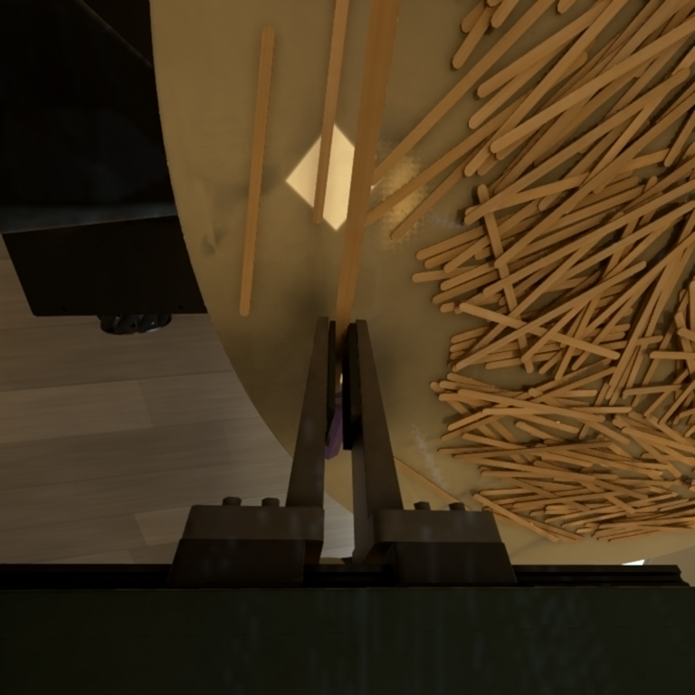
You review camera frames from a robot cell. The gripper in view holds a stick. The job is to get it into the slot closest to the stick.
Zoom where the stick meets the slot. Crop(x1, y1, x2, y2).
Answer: crop(280, 340, 380, 440)
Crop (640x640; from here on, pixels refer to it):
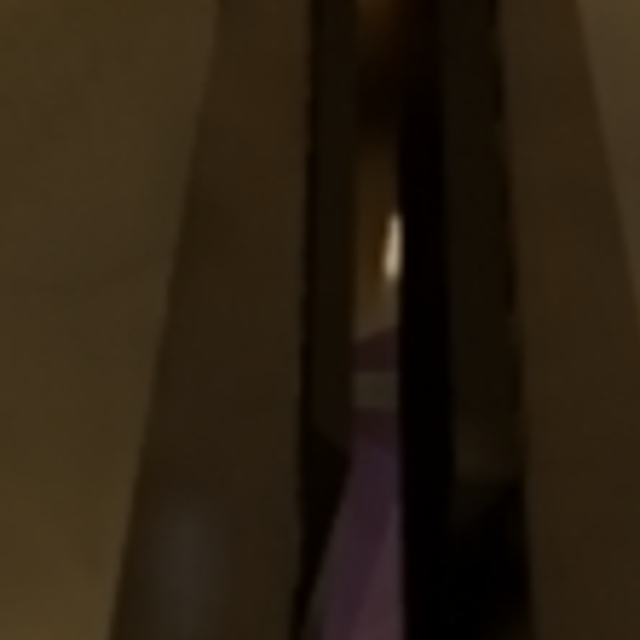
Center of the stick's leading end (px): (340, 311)
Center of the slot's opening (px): (402, 391)
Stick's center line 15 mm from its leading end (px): (359, 173)
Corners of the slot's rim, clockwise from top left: (357, 375), (445, 379), (447, 408), (359, 403)
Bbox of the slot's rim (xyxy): [357, 375, 447, 408]
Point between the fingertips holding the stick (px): (380, 11)
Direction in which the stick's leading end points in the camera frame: [-0.12, 0.70, 0.70]
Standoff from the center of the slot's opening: 1.10 cm
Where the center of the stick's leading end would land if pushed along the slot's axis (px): (317, 399)
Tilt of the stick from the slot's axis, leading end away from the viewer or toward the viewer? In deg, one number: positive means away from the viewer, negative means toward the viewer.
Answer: 1.0
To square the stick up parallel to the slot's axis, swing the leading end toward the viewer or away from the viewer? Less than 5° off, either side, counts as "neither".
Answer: neither
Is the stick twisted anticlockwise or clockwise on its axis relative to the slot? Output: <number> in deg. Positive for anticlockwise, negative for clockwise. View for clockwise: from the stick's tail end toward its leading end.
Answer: -14.9
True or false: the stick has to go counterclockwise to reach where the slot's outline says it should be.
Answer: True.
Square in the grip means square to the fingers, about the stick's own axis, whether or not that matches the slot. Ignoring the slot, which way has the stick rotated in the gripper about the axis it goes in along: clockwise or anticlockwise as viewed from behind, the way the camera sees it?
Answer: clockwise
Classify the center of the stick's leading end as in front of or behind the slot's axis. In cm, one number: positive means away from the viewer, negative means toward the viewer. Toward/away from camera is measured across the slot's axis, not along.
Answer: -0.29
